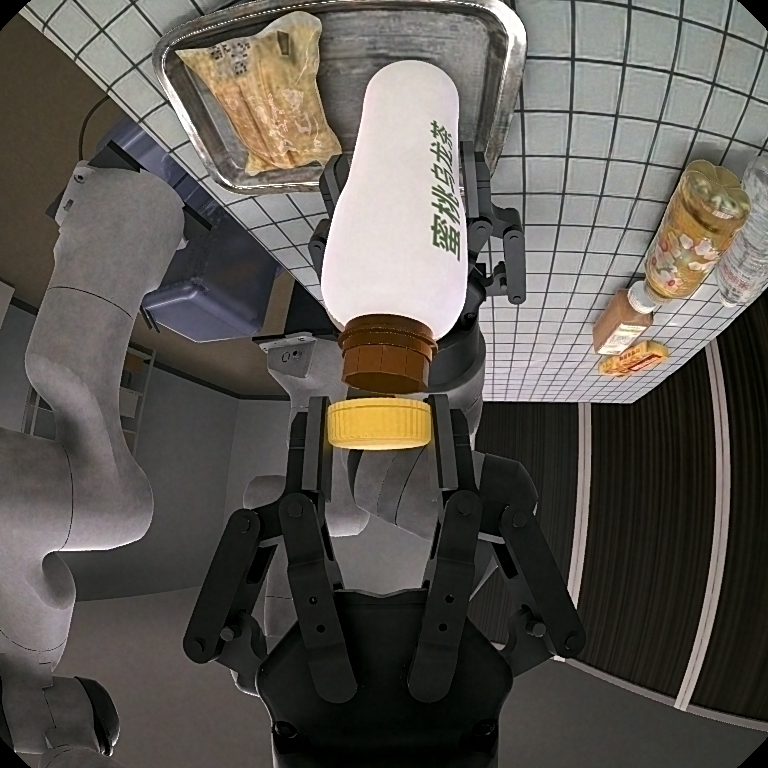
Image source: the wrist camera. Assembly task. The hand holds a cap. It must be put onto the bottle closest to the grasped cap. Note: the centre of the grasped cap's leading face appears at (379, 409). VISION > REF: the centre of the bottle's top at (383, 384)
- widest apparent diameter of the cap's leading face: 103 px
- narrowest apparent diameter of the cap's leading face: 21 px
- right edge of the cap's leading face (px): (430, 408)
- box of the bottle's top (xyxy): [341, 371, 427, 394]
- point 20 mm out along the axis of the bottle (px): (378, 435)
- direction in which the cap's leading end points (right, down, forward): [-0.02, -0.96, 0.27]
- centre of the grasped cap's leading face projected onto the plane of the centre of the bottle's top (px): (381, 384)

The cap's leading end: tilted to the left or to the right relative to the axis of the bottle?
left

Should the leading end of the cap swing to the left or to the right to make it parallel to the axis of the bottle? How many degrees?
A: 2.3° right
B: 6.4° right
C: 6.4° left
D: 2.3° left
B

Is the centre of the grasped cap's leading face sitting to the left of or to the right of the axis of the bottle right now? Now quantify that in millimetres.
left, 0.8 mm

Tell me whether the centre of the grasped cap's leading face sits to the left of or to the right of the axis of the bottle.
left
